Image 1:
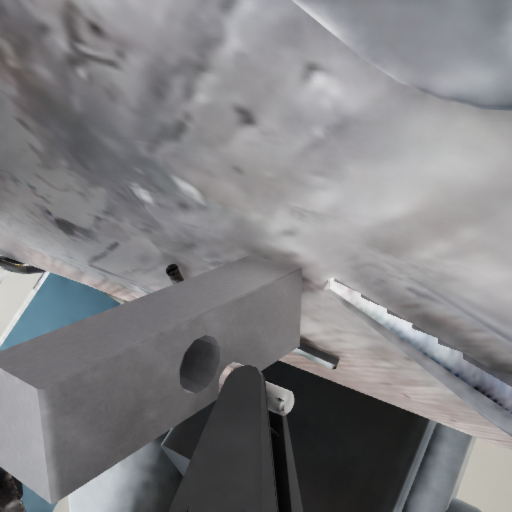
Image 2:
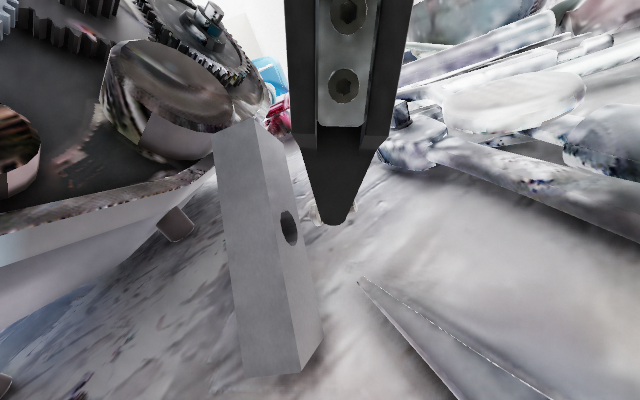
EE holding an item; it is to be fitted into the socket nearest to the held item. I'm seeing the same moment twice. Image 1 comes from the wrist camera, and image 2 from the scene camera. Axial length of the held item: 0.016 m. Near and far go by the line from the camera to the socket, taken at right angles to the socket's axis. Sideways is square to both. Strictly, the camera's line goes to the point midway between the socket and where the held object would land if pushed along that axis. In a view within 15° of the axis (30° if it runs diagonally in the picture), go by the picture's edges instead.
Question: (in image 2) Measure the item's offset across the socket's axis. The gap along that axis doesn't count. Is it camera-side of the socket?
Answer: No.
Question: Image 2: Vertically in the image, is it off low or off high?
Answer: High
